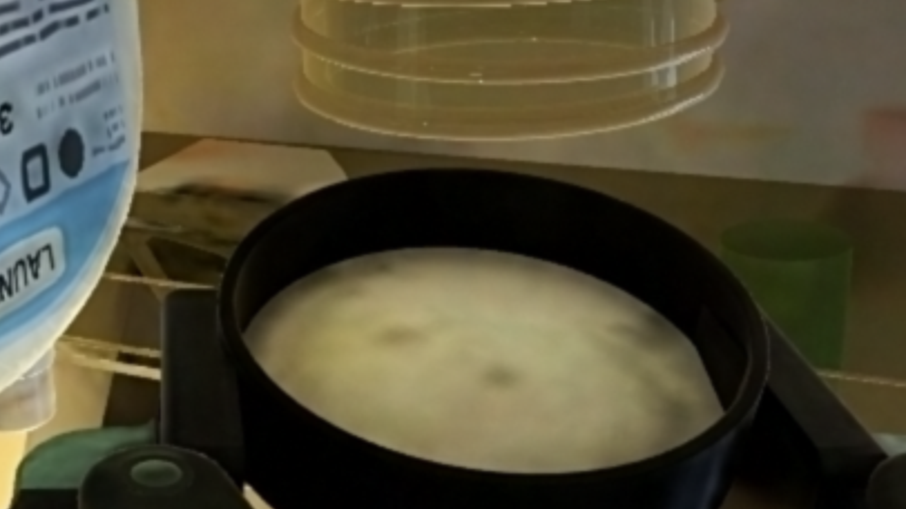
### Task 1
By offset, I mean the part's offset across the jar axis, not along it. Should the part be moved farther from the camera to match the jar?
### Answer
Yes
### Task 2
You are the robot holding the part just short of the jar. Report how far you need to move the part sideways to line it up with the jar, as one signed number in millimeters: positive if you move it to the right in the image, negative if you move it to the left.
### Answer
+1.3 mm
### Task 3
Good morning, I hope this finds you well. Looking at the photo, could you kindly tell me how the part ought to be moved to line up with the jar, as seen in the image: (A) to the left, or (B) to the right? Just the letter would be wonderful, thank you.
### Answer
B
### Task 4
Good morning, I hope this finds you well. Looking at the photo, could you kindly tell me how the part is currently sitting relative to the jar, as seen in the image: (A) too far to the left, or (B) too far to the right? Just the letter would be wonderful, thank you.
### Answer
A
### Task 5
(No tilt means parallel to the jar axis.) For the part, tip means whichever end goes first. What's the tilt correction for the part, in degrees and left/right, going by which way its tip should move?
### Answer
8.9° left
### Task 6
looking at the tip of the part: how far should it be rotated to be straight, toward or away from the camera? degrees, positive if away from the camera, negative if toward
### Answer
+12.7°
